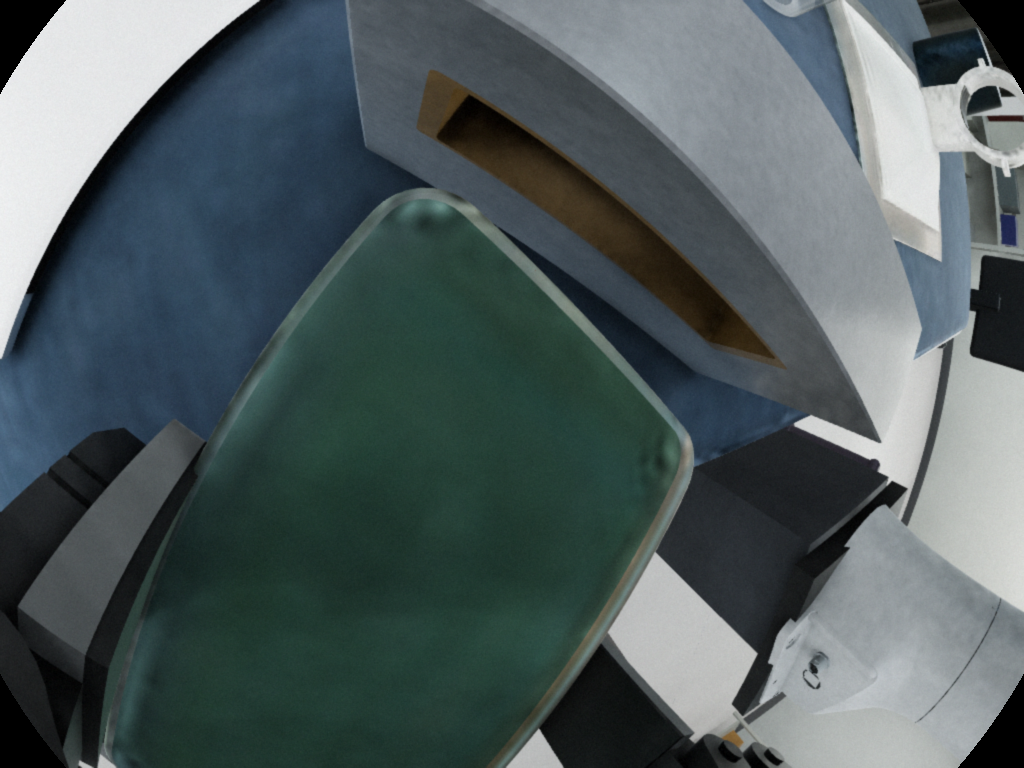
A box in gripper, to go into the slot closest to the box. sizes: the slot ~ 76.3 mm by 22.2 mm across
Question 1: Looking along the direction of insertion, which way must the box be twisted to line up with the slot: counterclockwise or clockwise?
counterclockwise
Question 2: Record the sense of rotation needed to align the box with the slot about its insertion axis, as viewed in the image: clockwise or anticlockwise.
anticlockwise
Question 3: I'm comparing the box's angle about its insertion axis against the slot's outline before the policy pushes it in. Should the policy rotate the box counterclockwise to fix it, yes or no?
Yes.
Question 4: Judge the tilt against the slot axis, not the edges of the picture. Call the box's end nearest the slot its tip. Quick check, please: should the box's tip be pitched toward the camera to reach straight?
Yes
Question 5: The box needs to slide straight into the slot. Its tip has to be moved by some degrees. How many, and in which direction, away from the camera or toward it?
18 degrees, toward the camera.
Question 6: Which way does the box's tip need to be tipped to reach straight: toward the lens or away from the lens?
Toward the lens, by 18°.
